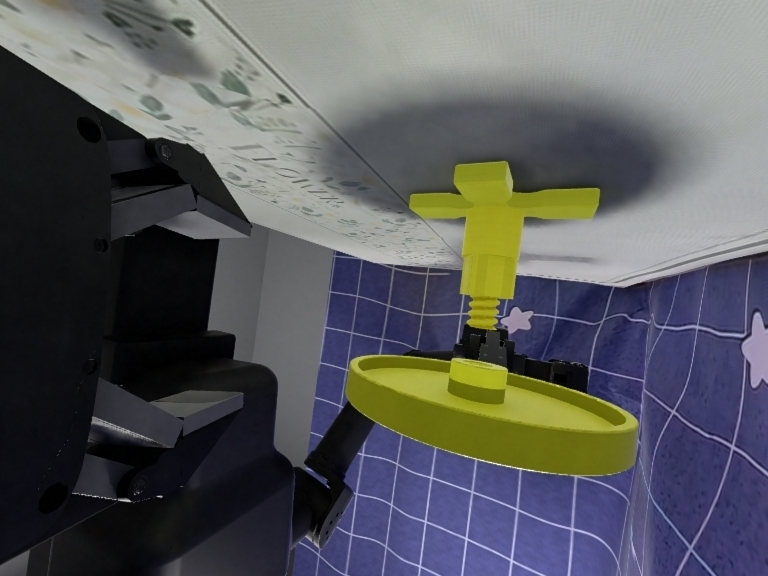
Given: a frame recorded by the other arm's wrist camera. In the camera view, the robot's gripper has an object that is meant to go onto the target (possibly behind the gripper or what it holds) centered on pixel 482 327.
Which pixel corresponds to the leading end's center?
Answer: [479, 363]
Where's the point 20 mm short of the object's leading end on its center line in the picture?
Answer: [475, 390]
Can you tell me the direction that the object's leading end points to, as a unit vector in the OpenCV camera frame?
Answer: [0.15, -0.99, 0.07]
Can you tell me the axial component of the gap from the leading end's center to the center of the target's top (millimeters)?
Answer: 27.4
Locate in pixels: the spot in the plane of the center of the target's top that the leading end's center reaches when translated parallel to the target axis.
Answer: [483, 327]
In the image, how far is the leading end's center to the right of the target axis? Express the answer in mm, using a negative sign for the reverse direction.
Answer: 0.6
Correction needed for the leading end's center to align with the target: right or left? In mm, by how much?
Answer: 0.6 mm left
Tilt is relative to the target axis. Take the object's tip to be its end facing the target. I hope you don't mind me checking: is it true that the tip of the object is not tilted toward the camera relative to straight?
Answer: Yes
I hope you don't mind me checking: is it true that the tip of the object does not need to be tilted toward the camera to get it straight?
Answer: No
